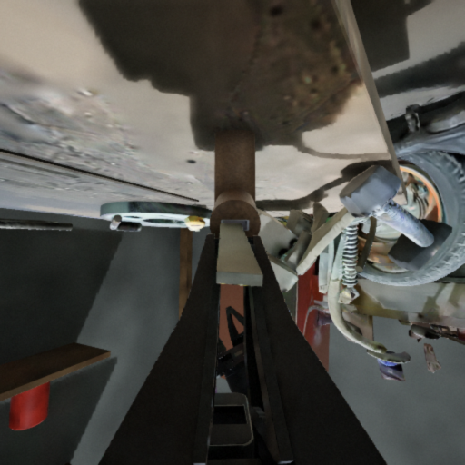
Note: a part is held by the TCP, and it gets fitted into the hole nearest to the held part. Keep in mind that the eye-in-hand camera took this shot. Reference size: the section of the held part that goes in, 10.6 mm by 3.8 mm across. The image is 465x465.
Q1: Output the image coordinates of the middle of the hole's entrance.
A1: (234, 225)
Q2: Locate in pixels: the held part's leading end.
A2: (230, 227)
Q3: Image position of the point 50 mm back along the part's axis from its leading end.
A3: (238, 276)
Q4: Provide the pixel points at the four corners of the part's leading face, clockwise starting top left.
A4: (220, 222), (241, 222), (240, 231), (220, 231)
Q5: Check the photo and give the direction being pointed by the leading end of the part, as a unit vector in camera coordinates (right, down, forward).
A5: [-0.05, -0.29, 0.96]
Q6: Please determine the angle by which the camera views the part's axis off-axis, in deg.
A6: 16°
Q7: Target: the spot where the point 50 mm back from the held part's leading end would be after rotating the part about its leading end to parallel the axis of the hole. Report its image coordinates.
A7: (227, 283)
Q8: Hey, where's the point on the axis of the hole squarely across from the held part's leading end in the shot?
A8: (234, 226)
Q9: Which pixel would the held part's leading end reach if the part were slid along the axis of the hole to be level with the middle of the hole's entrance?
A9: (230, 225)
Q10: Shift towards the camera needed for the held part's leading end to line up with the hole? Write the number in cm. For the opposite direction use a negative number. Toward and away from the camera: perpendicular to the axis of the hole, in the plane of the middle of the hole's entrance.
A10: 0.03
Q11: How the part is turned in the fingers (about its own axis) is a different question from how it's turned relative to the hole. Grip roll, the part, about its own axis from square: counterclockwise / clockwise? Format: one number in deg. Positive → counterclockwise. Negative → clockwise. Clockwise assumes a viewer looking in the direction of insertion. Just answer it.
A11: 0
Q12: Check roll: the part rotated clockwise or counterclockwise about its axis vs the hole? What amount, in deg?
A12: clockwise, 1°
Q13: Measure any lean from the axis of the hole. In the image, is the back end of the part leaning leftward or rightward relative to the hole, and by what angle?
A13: Rightward, 3°
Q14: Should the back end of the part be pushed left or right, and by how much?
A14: Left, 3°
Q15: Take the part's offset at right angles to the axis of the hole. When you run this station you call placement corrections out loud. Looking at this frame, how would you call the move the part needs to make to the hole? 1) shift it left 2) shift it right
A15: 2
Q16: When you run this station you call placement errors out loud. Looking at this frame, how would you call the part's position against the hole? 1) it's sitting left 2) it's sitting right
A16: 1
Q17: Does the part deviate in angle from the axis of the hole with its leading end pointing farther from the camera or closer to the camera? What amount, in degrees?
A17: farther, 2°
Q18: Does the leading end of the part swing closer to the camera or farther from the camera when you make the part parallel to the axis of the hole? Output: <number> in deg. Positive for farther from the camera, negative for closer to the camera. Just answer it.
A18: -2
